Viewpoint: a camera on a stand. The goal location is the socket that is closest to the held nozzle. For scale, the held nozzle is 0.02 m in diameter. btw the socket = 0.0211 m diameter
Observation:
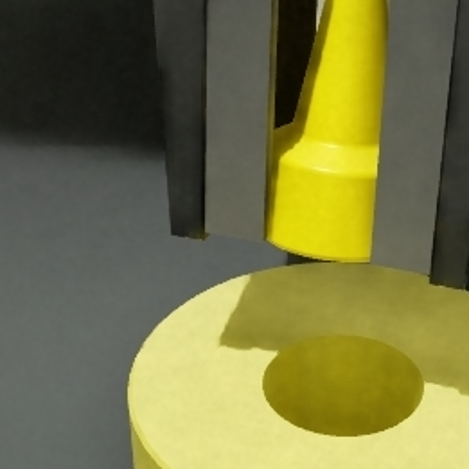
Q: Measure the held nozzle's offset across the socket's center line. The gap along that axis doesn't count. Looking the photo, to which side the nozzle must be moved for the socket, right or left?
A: Right
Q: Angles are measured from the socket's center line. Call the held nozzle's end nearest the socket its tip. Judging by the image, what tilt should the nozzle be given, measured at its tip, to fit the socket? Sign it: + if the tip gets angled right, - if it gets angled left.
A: 3.2°
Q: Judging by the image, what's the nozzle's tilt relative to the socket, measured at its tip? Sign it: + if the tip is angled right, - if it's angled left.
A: -3.2°
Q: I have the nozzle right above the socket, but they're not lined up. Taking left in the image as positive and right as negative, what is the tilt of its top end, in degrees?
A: -3.2°
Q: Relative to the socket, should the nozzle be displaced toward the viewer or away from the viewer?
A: Toward the viewer
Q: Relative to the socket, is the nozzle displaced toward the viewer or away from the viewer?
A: Away from the viewer
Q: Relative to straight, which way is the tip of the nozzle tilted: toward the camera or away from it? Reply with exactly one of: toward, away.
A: toward
